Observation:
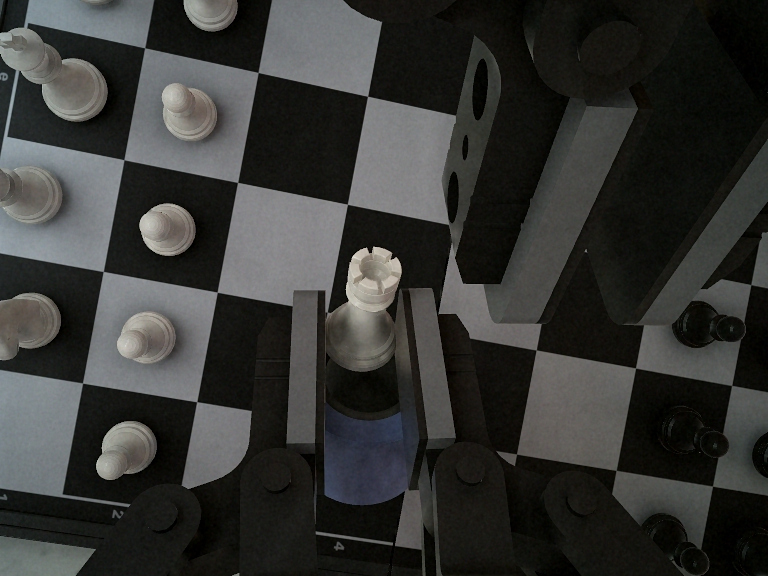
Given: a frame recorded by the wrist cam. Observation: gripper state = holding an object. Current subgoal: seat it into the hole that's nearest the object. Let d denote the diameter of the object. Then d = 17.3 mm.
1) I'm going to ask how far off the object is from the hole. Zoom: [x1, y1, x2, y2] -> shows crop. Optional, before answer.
[260, 190, 530, 460]
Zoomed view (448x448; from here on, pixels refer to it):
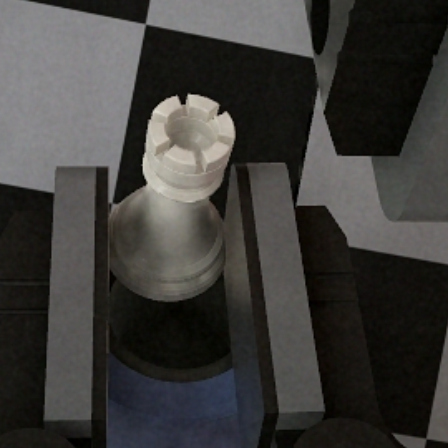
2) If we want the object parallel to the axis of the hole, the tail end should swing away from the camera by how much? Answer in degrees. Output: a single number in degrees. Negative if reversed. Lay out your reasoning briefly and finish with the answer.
Leading end at (165, 248)
20 mm back along its center line: (183, 169)
If it were straight, that would be at (172, 154)
The difference has a component of 12.9 px closer to the camera
At about 5.98 px/mm, that's 12.9 / 5.98 = 2.2 mm
Its tail end leans asin(2.2 / 20) = 6° that way, so its leading end points farther from the camera
Answer: 6
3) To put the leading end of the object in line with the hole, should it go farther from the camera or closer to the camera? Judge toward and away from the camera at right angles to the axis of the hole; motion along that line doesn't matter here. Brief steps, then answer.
Leading end at (165, 248), hole at (178, 307)
Gap along the axis ≈ 4.4 mm
Pushed straight in, it lands at (163, 266)
Its miss has a component of 39.2 px farther from the camera
Scale that way ≈ 5.87 px/mm
Offset = 39.2 / 5.87 = 6.7 mm
Answer: Closer
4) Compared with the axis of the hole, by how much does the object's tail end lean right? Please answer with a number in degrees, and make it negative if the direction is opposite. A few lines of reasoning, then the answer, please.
Leading end at (165, 248)
20 mm back along its center line: (183, 169)
If it were straight, that would be at (172, 154)
The difference has a component of 11.8 px right
At about 7.93 px/mm, that's 11.8 / 7.93 = 1.5 mm
Its tail end leans asin(1.5 / 20) = 4° that way, so its leading end points left
Answer: 4
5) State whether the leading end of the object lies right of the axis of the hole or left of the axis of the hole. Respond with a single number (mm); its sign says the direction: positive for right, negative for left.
-2.7
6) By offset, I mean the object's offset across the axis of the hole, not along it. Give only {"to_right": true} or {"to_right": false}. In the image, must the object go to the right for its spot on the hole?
{"to_right": true}
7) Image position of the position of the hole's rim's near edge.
(173, 369)
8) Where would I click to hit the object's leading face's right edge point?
(226, 256)
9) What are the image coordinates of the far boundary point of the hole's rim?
(183, 250)
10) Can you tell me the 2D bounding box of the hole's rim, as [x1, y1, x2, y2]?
[108, 250, 249, 369]
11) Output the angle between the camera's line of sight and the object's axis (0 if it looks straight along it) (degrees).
31°
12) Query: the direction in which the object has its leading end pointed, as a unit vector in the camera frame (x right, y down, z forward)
[-0.14, 0.56, 0.82]
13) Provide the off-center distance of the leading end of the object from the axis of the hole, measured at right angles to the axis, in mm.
7.2 mm
